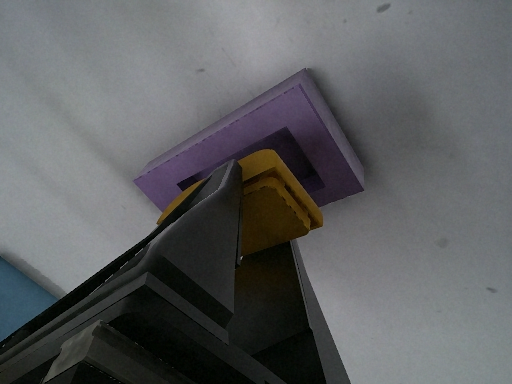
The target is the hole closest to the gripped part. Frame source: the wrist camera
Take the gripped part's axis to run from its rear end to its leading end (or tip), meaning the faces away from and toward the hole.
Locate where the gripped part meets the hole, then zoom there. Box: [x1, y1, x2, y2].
[140, 50, 430, 340]
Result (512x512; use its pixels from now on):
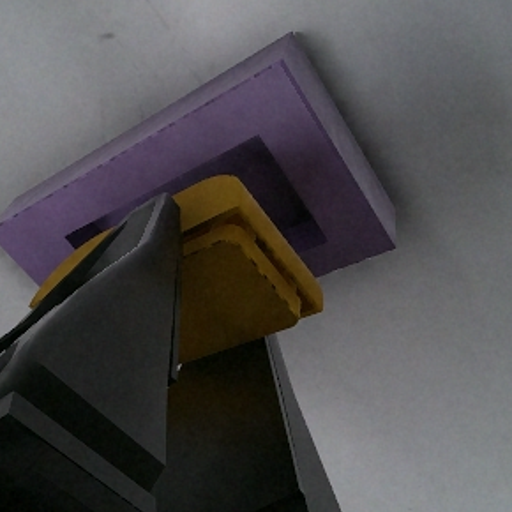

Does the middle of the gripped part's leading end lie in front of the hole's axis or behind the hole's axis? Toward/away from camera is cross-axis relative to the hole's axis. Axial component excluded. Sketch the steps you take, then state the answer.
Leading end at (184,255), hole at (188,238)
Gap along the axis ≈ 8.7 mm
Pushed straight in, it lands at (192,235)
Its miss has a component of 4.6 px toward the viewer
Scale that way ≈ 2.97 px/mm
Offset = 4.6 / 2.97 = 1.5 mm
Answer: In front

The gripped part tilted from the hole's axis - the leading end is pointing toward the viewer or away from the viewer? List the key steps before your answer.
If it were straight, the gripped part would be seen about 40° from end-on
It's seen about 43° from end-on
Its rear end leans 43 - 40 = 3° away from the viewer, so its leading end points toward the viewer
Answer: Toward

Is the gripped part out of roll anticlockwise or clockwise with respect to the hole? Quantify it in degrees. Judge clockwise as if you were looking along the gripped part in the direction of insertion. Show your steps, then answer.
Across its leading end, its midline runs from (144,210) to (220,296)
Matched to the hole, that would run from (145,209) to (219,296)
So it's rolled about 1° anticlockwise
Answer: 1° anticlockwise

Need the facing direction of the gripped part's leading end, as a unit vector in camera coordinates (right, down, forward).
[0.20, -0.64, 0.74]

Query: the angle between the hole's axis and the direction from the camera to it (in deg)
39
